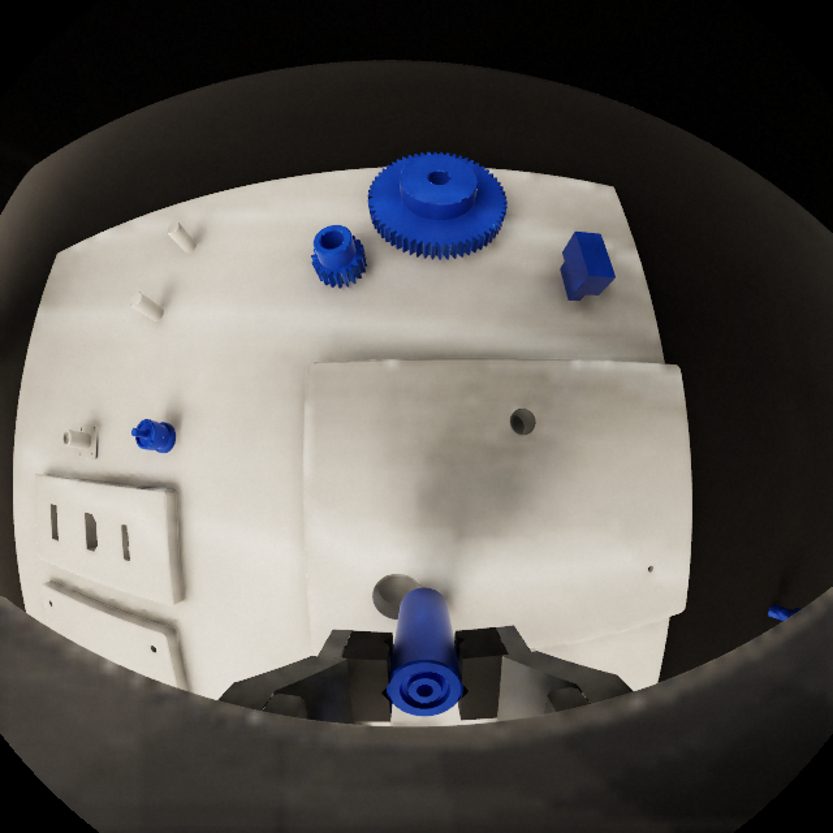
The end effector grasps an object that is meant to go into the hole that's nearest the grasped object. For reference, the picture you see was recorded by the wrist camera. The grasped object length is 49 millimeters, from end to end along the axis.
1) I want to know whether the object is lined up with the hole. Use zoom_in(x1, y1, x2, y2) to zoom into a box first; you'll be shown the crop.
zoom_in(360, 550, 530, 720)
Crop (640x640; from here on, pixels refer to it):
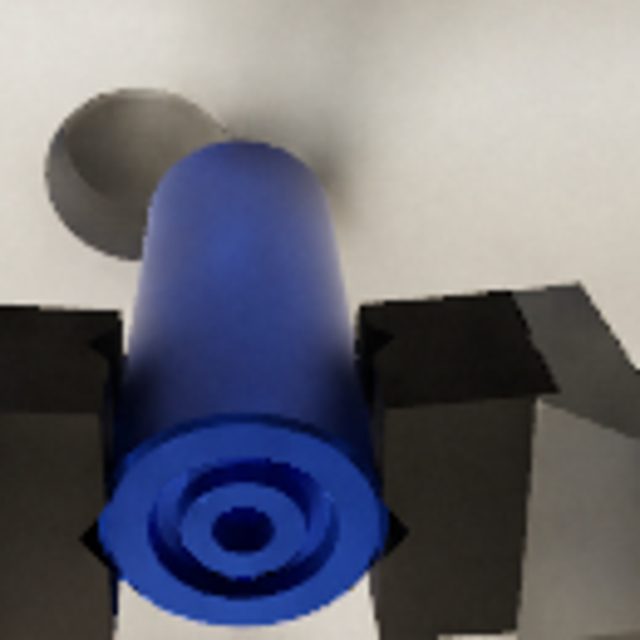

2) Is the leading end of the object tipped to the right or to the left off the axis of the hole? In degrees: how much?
1 deg right

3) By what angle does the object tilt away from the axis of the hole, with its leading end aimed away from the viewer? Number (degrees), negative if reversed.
-1

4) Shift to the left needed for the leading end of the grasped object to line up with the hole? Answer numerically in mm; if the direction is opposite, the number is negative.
9

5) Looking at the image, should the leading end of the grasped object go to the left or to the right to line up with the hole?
left

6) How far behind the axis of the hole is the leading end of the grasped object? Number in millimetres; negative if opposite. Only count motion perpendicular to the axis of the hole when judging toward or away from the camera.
4
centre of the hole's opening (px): [140, 176]
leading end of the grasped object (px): [240, 220]
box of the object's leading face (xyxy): [149, 138, 330, 298]
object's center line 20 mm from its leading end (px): [241, 316]
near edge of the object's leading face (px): [245, 138]
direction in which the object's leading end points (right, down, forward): [0.02, 0.14, 0.99]
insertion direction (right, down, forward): [0.00, 0.16, 0.99]
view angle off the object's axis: 22 deg
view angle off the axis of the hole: 20 deg
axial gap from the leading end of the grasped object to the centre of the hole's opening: 0 mm
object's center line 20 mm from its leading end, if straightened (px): [244, 312]
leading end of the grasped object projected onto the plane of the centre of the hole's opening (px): [240, 219]
